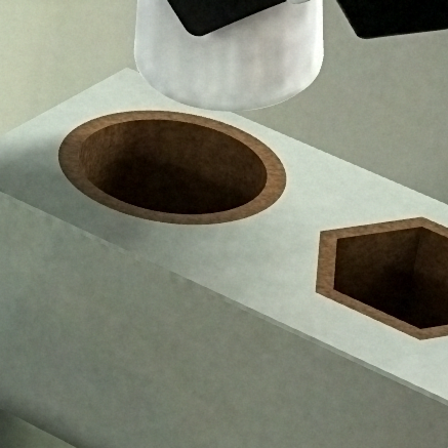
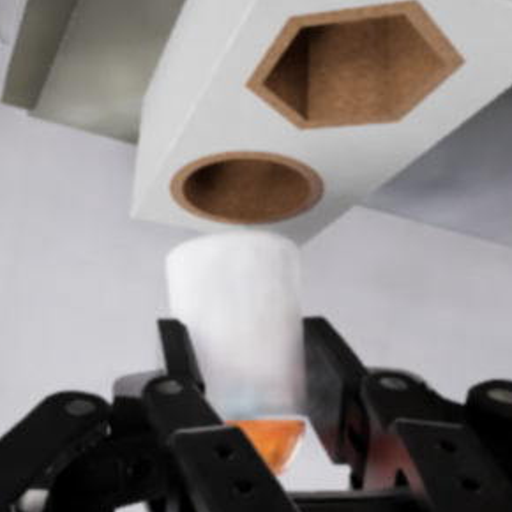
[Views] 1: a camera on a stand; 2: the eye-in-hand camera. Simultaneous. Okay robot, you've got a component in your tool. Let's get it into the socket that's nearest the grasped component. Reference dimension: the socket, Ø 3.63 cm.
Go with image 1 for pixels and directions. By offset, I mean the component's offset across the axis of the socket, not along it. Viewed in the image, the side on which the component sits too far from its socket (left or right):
Right
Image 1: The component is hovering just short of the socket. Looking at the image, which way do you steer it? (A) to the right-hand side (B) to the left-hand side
B
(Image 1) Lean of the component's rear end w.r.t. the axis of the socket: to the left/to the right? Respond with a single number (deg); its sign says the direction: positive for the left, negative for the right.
6
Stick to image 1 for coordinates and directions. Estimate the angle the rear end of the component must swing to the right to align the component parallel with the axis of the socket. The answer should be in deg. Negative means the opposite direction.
6
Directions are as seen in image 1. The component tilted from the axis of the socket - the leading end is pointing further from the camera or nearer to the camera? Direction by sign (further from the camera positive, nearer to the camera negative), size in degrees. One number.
6
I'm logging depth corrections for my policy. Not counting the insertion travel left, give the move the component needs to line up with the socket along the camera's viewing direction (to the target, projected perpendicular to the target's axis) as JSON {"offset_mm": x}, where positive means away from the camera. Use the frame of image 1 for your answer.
{"offset_mm": -2}
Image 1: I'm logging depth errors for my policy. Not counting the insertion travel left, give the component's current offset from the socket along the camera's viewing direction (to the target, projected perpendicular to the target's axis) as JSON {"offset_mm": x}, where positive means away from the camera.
{"offset_mm": 2}
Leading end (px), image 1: (228, 64)
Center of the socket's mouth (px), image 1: (172, 165)
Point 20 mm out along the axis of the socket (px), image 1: (185, 72)
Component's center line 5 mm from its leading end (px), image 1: (228, 41)
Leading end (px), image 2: (230, 251)
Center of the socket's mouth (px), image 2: (245, 192)
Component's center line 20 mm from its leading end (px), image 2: (236, 323)
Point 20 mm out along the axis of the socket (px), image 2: (241, 255)
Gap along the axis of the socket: 22 mm
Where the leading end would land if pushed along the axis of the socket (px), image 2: (234, 179)
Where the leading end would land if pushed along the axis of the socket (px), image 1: (213, 166)
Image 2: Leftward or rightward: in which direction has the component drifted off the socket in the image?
Leftward
